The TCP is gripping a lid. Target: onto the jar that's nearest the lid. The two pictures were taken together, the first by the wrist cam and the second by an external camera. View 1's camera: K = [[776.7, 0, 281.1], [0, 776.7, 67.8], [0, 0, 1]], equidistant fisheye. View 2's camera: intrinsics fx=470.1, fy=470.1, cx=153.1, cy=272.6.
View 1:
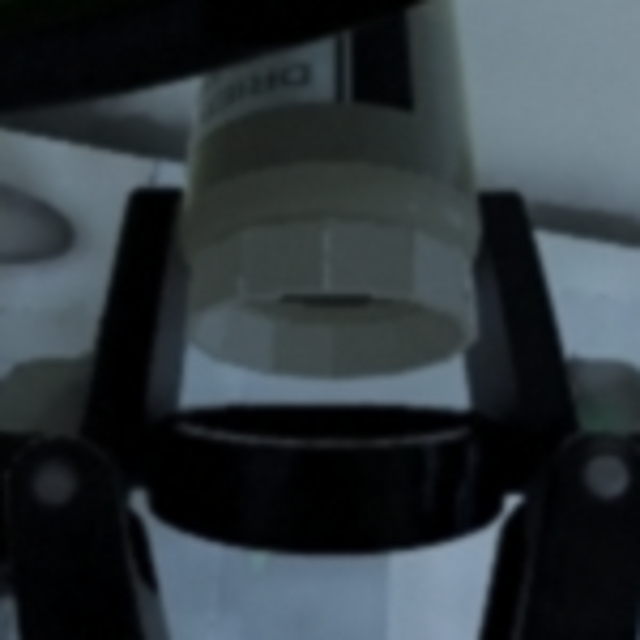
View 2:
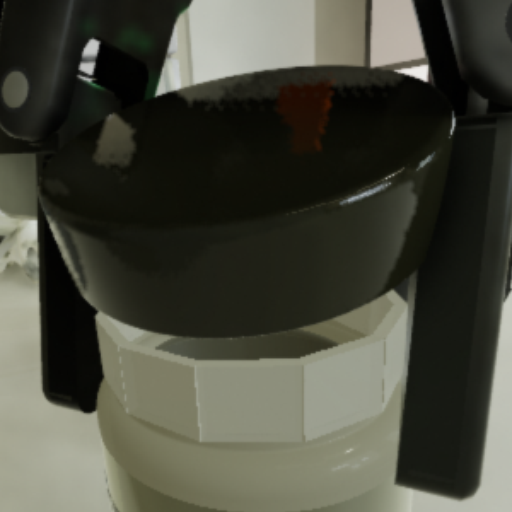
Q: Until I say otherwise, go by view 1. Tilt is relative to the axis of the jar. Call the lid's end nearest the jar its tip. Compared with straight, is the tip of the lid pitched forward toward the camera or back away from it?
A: The tip is pitched forward toward the camera.

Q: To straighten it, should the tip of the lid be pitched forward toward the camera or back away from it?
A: The tip should be pitched back away from the camera.
